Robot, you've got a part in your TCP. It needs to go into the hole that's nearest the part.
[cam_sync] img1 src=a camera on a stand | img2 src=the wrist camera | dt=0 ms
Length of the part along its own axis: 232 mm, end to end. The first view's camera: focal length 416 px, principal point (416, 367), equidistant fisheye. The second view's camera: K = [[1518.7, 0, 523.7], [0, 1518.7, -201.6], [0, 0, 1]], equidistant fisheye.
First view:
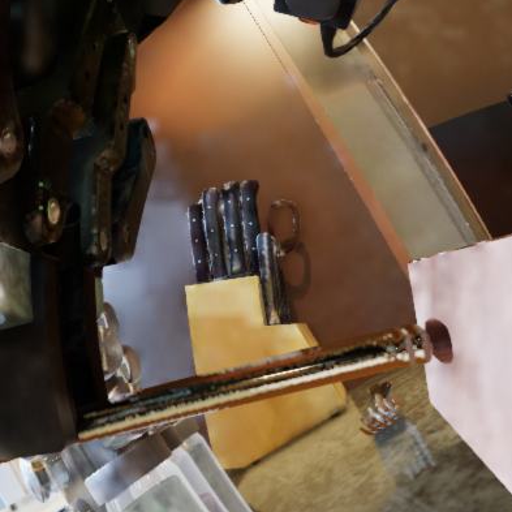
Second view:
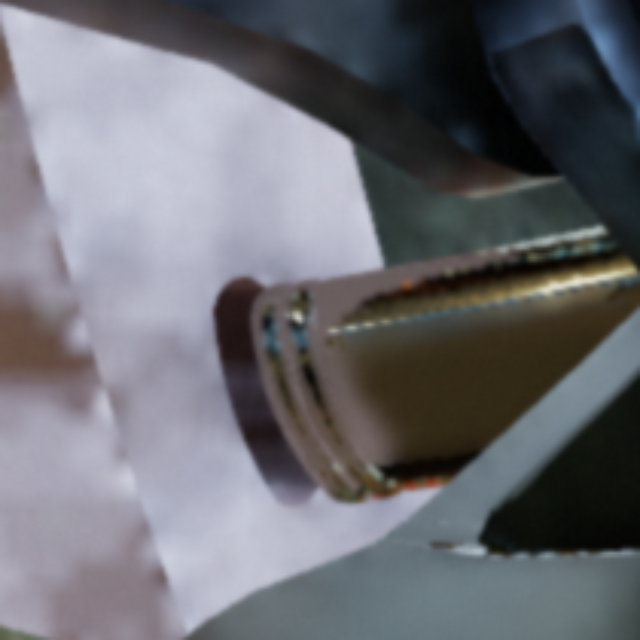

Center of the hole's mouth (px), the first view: (437, 340)
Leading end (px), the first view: (421, 341)
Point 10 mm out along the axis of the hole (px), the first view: (392, 349)
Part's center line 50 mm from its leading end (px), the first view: (191, 396)
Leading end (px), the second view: (295, 398)
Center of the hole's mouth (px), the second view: (270, 393)
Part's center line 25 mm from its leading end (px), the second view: (512, 361)
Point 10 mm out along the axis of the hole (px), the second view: (352, 395)
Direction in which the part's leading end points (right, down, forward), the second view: [-0.78, 0.36, 0.52]
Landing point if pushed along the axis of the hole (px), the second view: (267, 397)
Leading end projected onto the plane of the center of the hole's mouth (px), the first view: (436, 338)
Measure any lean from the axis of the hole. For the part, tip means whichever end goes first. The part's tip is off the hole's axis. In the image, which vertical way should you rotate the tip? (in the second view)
Up
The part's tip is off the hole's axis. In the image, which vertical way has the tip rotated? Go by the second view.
Down
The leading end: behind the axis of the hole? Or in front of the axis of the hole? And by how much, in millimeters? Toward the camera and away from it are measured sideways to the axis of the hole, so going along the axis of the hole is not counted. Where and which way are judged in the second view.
0 mm
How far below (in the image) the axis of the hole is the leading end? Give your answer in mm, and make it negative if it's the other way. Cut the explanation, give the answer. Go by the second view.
0
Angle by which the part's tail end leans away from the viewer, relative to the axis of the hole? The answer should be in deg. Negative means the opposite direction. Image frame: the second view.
-3.1
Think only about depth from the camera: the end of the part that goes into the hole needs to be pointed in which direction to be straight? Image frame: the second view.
Toward the camera
